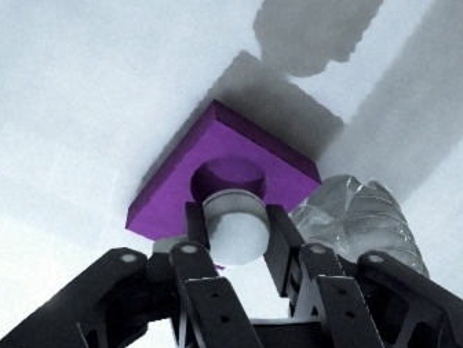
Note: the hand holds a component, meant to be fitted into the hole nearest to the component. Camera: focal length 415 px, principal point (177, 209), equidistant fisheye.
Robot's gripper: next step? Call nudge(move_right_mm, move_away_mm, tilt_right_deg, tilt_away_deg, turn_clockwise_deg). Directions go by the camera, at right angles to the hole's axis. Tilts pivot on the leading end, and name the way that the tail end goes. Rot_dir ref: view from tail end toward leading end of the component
nudge(0.1, 0.5, -3, 11, 0)
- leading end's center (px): (231, 219)
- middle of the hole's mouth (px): (229, 186)
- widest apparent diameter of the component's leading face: 71 px
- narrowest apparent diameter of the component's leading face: 59 px
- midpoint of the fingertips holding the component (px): (231, 224)
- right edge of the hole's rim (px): (268, 183)
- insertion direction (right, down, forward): [0.03, -0.70, 0.71]
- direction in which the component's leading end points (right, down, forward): [0.00, -0.54, 0.84]
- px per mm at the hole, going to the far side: 1.6
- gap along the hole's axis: 21.8 mm
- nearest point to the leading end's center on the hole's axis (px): (232, 220)
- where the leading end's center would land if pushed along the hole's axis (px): (228, 185)
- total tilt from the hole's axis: 12 degrees
